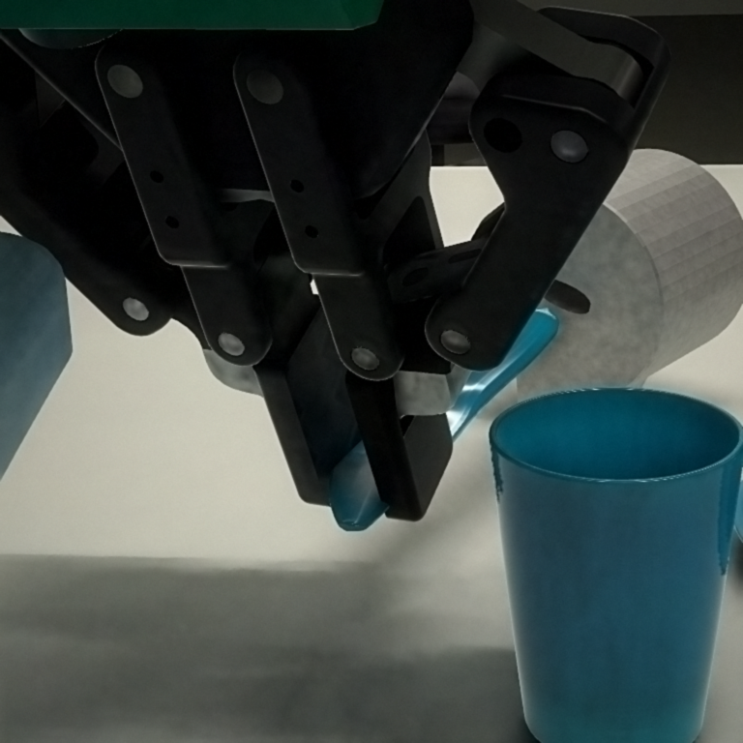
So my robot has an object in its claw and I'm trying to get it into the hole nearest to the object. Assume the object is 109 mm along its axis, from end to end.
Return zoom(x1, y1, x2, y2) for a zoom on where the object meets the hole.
zoom(470, 230, 640, 400)
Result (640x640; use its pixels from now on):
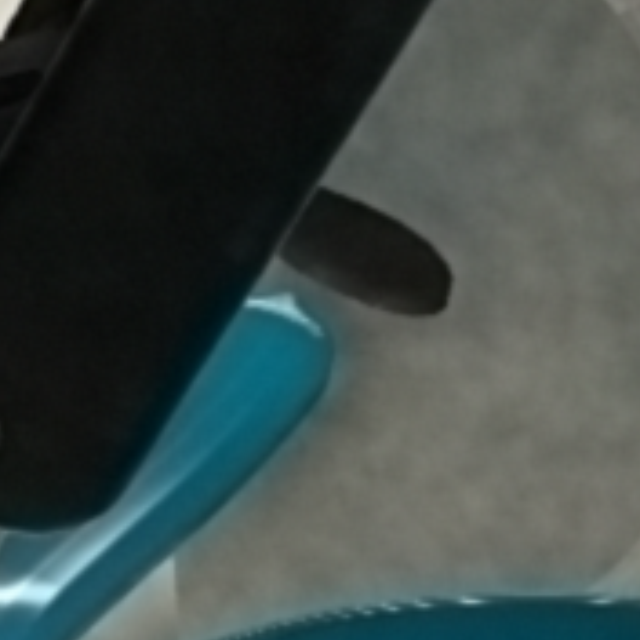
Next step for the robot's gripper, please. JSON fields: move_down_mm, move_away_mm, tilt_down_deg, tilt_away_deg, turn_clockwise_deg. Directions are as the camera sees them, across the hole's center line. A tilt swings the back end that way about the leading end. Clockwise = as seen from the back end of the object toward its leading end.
{"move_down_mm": -1.6, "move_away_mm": -4.6, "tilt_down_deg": -9, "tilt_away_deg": 8, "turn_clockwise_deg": 0}
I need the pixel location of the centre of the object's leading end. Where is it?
[288, 308]
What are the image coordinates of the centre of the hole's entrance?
[351, 248]
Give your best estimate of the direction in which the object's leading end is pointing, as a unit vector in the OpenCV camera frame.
[0.45, -0.38, 0.81]
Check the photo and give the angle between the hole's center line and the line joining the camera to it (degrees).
36°
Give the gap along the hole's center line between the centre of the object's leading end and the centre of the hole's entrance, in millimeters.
2 mm
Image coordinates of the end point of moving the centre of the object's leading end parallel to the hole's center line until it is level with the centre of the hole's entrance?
[308, 298]
